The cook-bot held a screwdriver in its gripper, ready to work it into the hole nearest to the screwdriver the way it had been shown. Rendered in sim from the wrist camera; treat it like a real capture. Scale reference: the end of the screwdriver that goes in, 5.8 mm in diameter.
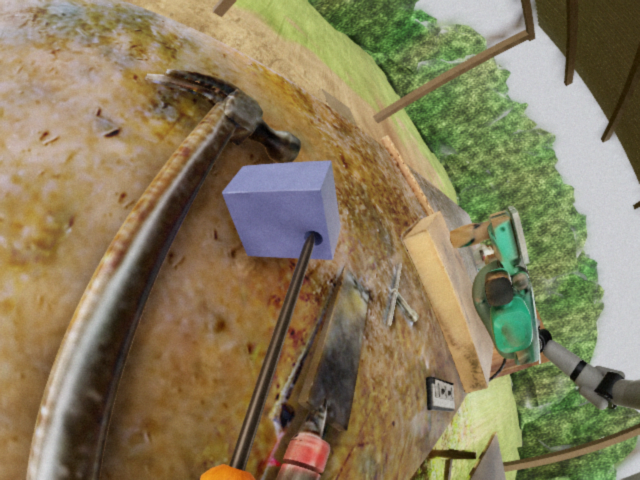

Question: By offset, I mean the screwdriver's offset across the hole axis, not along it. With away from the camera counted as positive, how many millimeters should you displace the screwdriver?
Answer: 4.7 mm
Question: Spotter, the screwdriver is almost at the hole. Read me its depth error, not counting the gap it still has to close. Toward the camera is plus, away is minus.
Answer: +4.7 mm
